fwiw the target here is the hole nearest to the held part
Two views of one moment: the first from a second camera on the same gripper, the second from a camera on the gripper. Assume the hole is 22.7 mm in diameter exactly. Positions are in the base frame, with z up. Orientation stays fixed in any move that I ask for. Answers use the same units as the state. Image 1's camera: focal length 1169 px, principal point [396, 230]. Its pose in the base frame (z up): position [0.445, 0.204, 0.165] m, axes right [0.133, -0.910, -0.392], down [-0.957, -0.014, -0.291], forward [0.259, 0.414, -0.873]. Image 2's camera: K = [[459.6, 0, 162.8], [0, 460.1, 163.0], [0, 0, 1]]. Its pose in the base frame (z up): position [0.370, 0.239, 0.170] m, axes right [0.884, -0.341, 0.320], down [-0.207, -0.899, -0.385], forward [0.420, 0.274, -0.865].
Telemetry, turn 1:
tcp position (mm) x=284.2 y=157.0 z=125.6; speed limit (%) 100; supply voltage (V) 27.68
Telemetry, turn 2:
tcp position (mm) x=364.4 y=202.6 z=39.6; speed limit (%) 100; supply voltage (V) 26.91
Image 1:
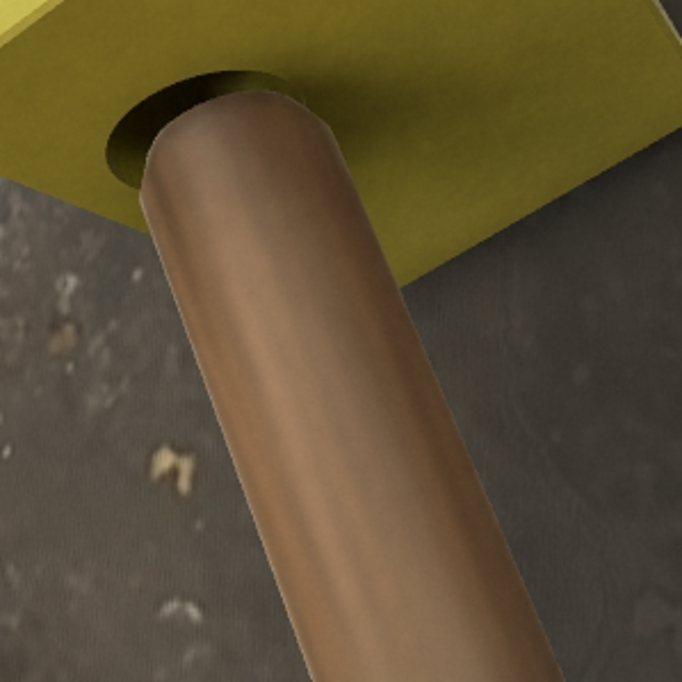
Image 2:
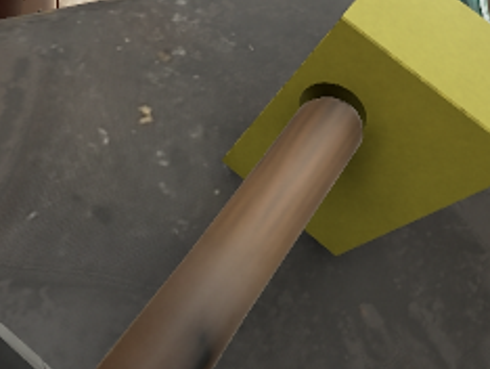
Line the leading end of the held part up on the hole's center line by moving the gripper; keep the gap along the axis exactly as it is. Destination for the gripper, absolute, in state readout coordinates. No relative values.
x=363.4 y=204.4 z=39.1
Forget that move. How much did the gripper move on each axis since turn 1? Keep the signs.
x=80.2 y=45.6 z=-86.0
